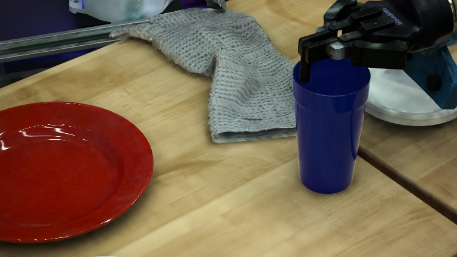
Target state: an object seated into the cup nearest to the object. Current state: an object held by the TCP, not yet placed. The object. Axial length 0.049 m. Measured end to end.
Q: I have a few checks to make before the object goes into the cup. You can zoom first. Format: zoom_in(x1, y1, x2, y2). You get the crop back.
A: zoom_in(190, 0, 390, 200)
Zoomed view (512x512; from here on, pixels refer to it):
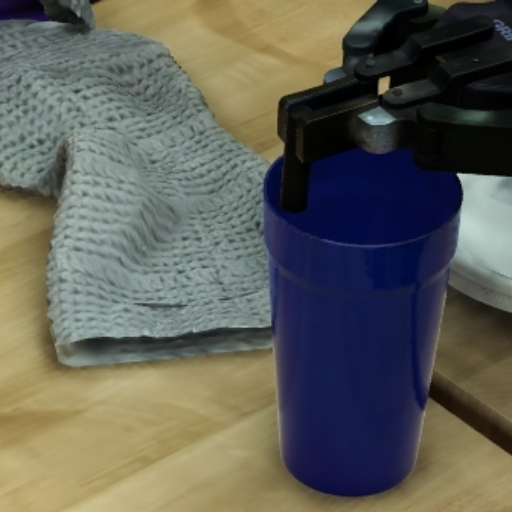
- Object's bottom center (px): (293, 205)
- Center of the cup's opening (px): (362, 188)
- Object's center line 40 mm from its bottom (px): (299, 128)
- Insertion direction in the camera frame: [0.01, 0.80, 0.60]
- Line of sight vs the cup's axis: 56 degrees
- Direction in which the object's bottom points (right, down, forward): [-0.02, 0.79, 0.61]

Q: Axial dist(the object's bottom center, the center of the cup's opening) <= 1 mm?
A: Yes
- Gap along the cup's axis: 1 mm
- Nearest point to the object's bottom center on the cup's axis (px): (363, 187)
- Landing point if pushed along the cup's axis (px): (293, 206)
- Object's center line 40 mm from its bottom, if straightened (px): (296, 127)

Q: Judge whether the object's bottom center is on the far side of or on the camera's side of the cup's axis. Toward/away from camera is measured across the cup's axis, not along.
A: Camera's side

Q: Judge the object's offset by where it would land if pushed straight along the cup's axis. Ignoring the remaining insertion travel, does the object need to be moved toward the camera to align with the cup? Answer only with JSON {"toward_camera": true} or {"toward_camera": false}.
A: {"toward_camera": false}

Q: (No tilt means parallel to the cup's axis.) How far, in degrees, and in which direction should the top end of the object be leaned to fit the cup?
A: 2° to the left

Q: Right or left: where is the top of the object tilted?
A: right

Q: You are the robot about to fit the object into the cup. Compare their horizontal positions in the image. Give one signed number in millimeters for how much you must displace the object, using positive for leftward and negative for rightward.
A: -30 mm

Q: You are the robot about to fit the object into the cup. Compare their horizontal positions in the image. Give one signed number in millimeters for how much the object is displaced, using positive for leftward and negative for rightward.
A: +30 mm
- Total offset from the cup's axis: 34 mm
